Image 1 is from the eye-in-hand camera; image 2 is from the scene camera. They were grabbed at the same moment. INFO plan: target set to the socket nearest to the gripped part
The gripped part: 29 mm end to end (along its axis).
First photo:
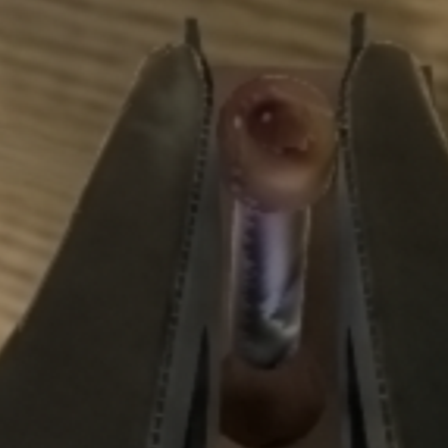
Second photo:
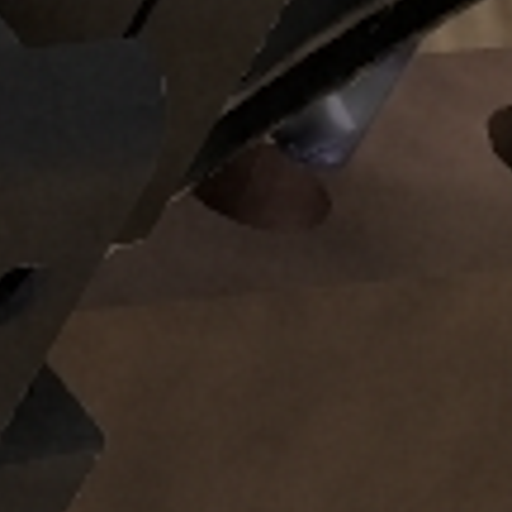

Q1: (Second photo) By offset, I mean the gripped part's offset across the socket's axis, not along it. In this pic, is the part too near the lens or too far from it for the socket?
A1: Too far

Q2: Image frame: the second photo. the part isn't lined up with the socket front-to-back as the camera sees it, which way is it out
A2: back, away from the camera

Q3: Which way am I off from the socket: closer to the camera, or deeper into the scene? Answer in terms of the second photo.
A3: Deeper into the scene.

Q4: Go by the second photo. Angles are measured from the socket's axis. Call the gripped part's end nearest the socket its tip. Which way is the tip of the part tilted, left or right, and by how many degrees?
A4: Left, 7 degrees

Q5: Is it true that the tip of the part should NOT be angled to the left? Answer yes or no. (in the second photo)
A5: yes

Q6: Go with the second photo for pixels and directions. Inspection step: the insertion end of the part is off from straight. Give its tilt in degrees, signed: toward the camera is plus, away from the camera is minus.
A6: -6°

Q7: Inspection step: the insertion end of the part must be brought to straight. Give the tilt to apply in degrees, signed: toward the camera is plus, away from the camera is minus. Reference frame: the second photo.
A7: 6°

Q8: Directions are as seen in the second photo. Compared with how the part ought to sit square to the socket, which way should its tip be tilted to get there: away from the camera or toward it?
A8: Toward it

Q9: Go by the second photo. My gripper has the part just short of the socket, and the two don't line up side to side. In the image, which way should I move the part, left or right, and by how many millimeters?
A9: Left, 2 mm

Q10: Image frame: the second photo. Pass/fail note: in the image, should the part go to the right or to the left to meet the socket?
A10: To the left
